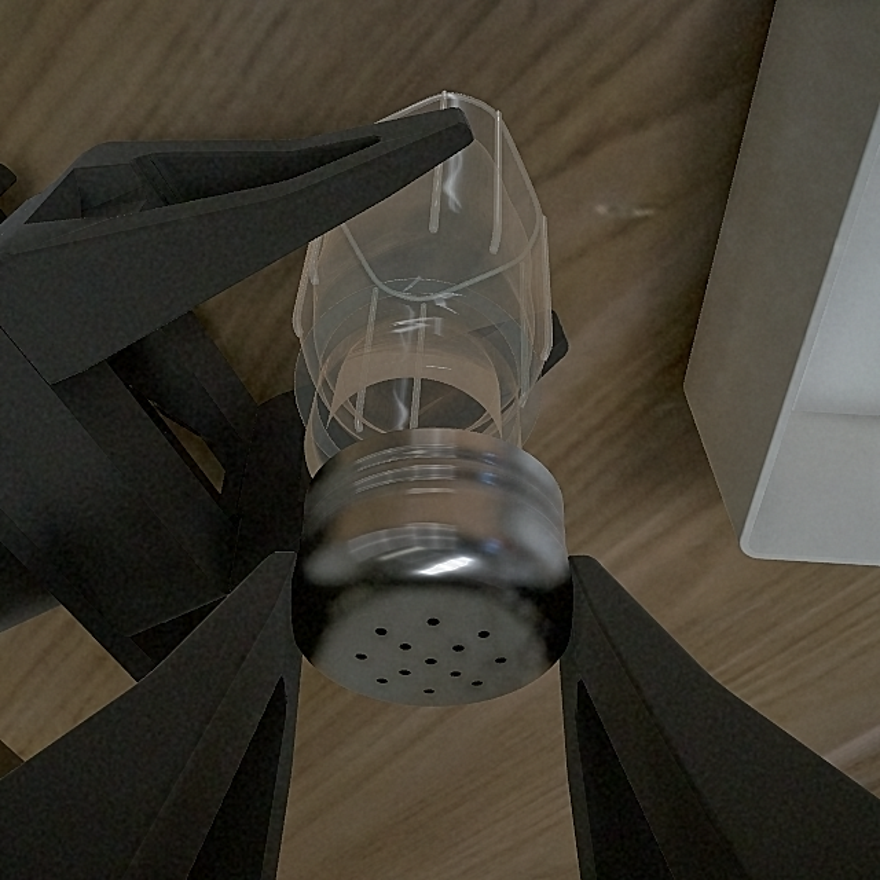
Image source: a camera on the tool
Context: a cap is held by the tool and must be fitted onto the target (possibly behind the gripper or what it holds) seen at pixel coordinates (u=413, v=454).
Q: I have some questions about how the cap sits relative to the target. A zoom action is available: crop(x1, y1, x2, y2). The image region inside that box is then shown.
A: crop(180, 240, 620, 680)
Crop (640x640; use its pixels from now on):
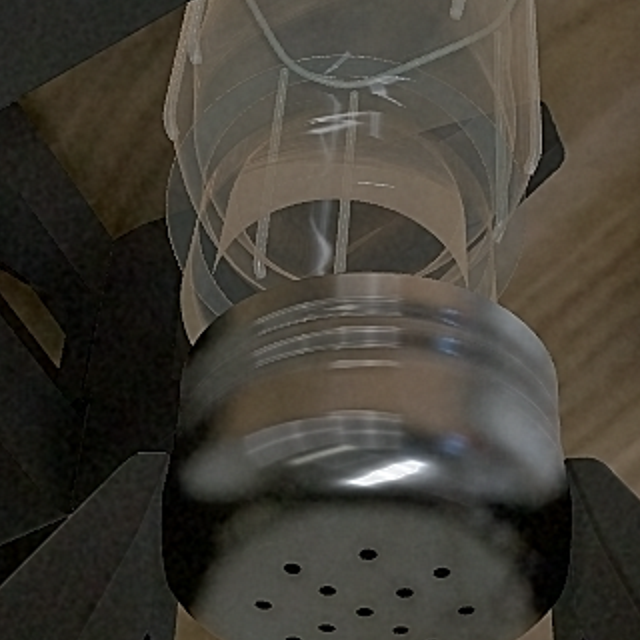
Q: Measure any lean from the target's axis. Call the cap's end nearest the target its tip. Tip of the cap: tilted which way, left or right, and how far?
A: 2° to the left
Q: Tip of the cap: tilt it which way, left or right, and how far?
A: 2° to the right
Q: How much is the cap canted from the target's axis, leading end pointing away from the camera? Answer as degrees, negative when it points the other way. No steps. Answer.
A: -13
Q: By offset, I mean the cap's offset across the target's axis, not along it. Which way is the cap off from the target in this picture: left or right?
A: right
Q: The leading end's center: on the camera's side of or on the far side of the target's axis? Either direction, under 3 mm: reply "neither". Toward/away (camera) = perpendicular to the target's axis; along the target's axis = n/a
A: neither
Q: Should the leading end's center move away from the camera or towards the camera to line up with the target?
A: Towards
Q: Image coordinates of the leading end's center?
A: (369, 397)
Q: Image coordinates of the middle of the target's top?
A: (338, 311)
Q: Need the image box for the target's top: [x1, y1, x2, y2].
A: [183, 175, 496, 430]
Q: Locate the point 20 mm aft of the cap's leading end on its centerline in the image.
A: (365, 598)
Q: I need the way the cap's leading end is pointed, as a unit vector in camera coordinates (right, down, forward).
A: [0.01, -0.74, 0.67]
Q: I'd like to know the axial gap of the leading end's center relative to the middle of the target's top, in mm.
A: 10.7 mm
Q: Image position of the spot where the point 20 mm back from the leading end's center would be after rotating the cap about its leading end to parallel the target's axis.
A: (361, 561)
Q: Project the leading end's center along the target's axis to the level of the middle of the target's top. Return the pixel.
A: (373, 326)
